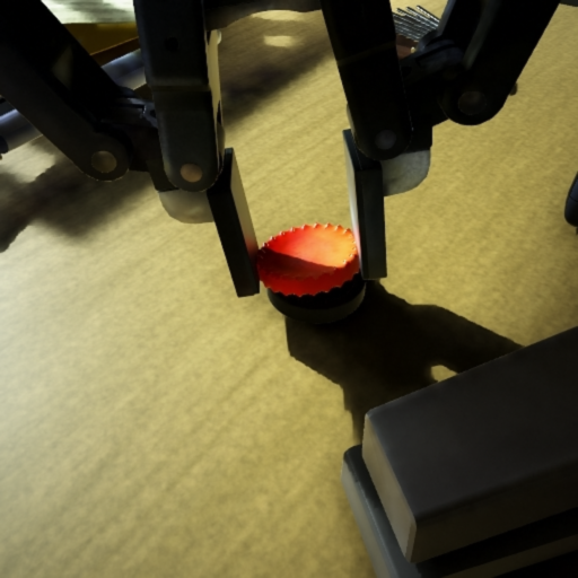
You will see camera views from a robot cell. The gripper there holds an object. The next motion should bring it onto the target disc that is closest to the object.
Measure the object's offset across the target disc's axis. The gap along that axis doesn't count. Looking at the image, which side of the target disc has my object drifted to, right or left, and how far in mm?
Left, 1.7 mm
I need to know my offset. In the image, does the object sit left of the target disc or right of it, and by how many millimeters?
Left of it, 1.7 mm
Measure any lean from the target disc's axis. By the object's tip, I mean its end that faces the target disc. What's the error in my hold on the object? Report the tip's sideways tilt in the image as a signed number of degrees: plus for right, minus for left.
10°
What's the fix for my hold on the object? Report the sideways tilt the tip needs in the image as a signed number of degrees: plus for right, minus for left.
-10°
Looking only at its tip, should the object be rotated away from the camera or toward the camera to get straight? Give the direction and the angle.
Away from the camera, 10°
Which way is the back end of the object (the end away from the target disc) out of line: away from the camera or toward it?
Away from the camera
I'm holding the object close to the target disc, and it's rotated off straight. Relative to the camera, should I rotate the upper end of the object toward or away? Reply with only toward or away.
toward
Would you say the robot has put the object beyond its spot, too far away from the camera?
No
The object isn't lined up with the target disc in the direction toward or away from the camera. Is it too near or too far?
Too near
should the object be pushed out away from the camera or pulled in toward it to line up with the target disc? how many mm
pushed out away from the camera, 4.0 mm
